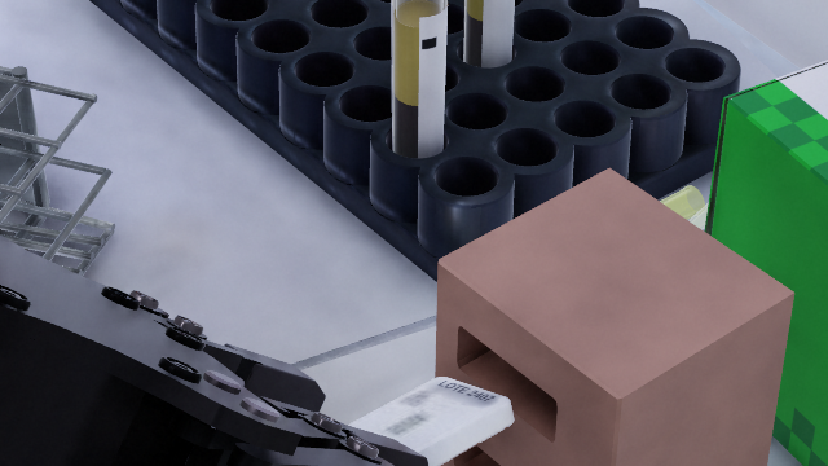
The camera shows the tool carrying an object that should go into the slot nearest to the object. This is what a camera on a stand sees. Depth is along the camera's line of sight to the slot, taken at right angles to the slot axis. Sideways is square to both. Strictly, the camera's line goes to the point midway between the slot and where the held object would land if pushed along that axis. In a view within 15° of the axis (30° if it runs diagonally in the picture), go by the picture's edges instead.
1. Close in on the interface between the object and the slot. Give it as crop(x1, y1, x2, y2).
crop(360, 216, 610, 466)
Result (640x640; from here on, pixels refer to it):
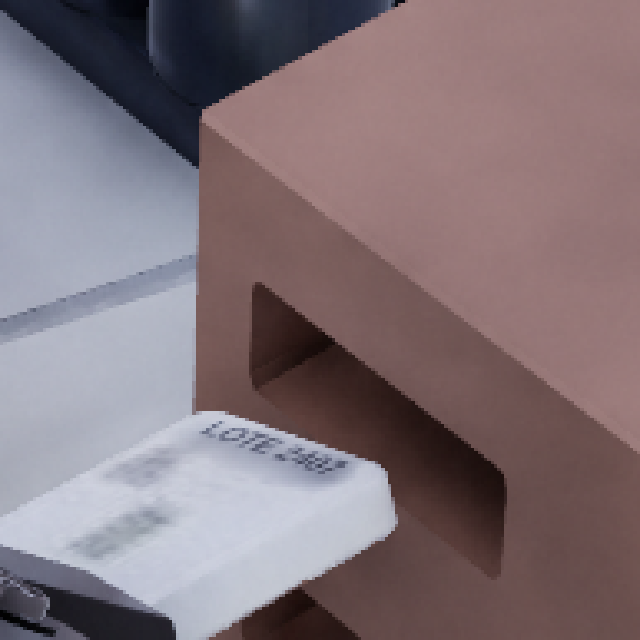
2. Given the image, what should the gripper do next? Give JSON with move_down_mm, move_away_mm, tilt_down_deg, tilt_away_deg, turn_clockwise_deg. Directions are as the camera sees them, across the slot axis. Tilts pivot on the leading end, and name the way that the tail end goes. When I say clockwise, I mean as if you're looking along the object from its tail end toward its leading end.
{"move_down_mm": 0.3, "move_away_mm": -0.3, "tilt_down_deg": 1, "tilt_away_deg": 2, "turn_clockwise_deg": 22}
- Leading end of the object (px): (306, 463)
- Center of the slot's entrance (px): (374, 429)
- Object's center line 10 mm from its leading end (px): (193, 526)
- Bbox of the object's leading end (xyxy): [206, 402, 409, 527]
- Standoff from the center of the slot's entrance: 5.8 mm
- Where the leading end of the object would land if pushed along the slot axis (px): (370, 426)
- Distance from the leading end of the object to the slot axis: 0.4 mm
